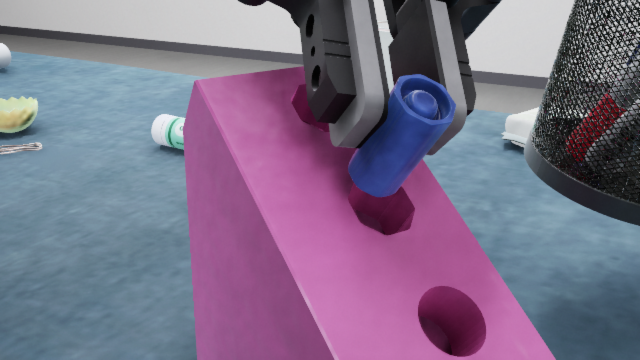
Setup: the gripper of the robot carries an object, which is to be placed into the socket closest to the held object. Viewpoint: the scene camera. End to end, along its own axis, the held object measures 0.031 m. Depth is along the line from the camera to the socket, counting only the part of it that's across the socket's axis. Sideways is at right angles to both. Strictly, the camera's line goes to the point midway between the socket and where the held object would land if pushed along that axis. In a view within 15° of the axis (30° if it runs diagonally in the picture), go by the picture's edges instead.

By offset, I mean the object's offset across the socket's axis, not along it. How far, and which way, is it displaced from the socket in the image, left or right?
7 mm left
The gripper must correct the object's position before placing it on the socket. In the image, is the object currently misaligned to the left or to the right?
To the left
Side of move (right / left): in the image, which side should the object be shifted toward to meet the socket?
Right
